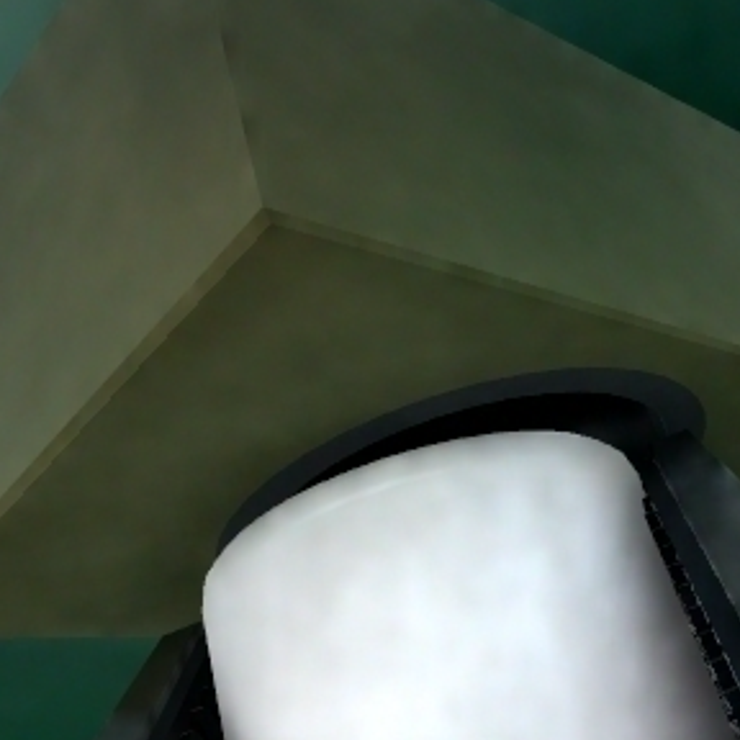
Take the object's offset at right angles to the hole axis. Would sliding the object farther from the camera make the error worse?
No

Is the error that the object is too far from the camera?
No

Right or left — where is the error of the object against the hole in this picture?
Left

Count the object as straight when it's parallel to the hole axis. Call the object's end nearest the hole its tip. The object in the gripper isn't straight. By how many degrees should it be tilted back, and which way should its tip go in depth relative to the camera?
3.0°, tip away from the camera

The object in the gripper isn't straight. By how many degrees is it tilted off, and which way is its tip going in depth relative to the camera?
3.0°, tip toward the camera
